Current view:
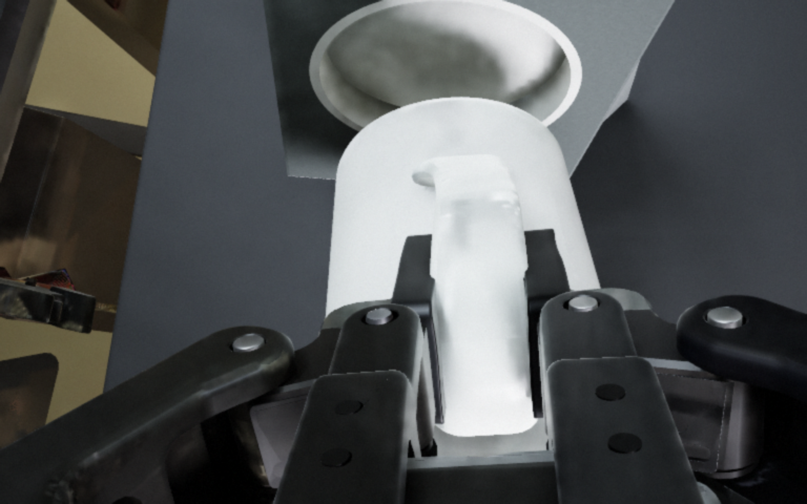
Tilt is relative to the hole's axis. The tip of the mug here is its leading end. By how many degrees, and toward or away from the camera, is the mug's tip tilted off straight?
11 degrees, away from the camera.
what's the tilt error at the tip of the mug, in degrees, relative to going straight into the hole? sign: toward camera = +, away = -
-11°
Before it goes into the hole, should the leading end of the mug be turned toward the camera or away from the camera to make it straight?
toward
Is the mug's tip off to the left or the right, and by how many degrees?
The left, 6°
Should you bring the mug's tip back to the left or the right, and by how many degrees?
The right, 6°
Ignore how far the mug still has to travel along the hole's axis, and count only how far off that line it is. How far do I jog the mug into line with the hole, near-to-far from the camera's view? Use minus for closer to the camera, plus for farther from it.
-21.4 mm
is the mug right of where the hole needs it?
yes
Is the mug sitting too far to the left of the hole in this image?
No
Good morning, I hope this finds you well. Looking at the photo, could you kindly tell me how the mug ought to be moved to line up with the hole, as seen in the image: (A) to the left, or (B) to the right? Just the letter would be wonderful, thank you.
A
